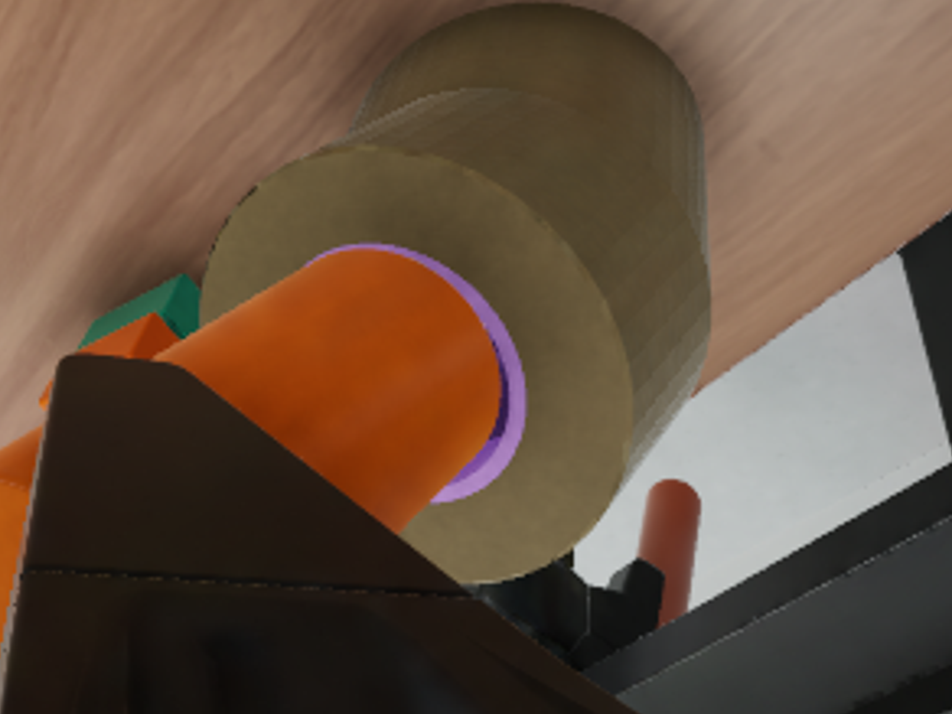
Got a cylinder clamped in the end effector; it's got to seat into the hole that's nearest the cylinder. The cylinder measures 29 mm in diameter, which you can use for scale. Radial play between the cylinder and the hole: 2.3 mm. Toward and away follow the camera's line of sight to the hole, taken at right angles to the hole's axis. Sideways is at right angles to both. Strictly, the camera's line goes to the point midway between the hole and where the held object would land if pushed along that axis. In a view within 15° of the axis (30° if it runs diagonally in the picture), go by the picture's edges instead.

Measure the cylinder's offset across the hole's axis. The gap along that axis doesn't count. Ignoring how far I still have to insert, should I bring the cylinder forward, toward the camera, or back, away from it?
I should bring it back.

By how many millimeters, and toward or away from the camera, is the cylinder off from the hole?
14.6 mm toward the camera.

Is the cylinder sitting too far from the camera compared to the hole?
No

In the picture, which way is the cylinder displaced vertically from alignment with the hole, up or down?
Up

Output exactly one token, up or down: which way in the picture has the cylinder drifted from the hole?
up
